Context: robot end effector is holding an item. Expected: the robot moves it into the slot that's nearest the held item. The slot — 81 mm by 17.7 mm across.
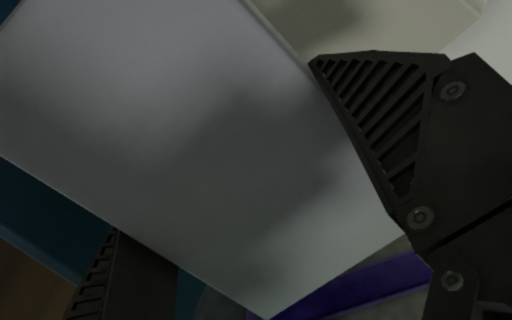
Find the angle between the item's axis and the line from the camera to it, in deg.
45
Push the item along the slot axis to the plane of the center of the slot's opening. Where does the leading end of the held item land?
(354, 288)
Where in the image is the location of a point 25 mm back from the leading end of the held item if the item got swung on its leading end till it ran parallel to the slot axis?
(318, 212)
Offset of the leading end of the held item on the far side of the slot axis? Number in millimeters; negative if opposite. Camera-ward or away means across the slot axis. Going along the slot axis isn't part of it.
+0.1
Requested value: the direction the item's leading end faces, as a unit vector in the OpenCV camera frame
[0.66, 0.58, 0.47]
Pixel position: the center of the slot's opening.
(352, 289)
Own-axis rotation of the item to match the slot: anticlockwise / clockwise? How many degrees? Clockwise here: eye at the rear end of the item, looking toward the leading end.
1 degree clockwise
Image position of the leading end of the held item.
(340, 258)
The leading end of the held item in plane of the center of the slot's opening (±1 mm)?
No
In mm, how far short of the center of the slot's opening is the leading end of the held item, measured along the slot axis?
18.0 mm
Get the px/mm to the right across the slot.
2.4
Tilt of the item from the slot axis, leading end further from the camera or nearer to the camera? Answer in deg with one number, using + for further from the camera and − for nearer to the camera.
+5
